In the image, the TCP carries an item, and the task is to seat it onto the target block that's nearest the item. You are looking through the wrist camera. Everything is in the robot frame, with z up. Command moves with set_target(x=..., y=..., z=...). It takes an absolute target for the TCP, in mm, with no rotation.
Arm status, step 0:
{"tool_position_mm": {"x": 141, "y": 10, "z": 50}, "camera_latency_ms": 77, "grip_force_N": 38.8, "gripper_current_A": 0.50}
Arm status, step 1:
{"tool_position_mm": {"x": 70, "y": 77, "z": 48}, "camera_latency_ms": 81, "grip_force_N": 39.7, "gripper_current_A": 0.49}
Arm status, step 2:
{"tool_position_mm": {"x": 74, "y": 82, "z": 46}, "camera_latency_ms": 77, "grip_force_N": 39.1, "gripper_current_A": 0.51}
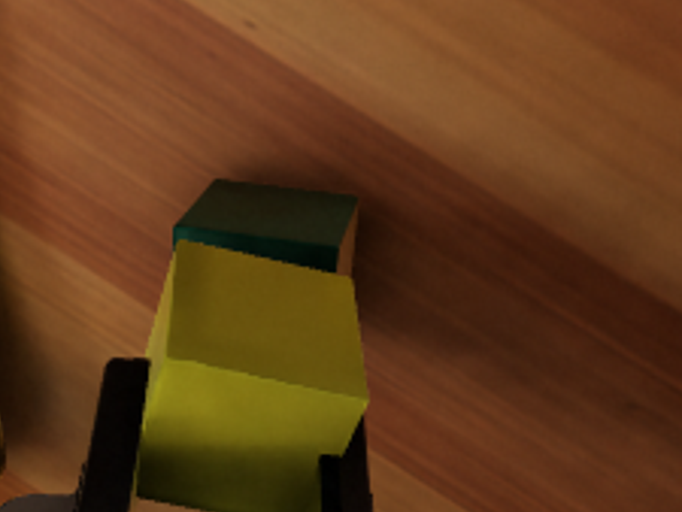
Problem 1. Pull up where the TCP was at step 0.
{"x": 141, "y": 10, "z": 50}

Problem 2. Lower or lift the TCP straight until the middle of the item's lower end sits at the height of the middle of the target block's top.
set_target(x=74, y=82, z=38)
